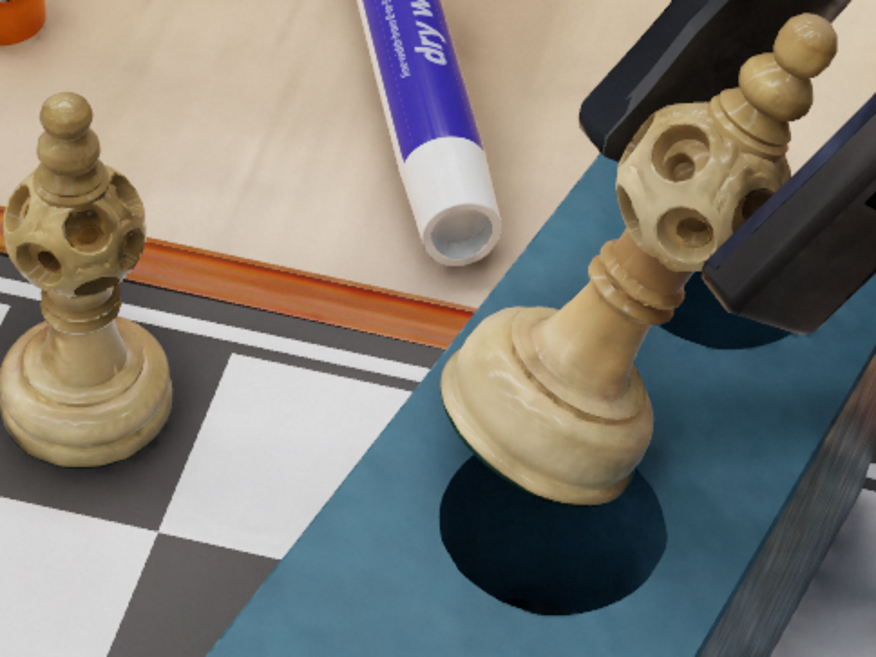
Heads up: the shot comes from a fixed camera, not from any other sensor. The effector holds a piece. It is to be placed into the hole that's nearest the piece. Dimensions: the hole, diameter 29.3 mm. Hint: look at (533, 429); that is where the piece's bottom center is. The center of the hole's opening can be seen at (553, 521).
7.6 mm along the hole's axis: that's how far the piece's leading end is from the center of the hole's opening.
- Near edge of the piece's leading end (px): (533, 500)
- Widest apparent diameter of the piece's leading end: 218 px
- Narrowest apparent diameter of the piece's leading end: 116 px
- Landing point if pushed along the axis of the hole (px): (528, 467)
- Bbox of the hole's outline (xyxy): [439, 435, 666, 615]
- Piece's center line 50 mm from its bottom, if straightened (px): (571, 145)
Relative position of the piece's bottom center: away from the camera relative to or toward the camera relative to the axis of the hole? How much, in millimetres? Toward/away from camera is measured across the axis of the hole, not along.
Away, 8.5 mm
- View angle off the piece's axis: 57.8°
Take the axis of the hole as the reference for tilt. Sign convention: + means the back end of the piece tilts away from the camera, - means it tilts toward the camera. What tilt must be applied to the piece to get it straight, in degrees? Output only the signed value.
-13.8
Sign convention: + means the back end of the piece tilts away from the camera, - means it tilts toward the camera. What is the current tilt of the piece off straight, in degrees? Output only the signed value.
+13.8
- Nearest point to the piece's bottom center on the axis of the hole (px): (558, 484)
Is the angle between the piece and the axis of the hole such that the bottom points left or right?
Left
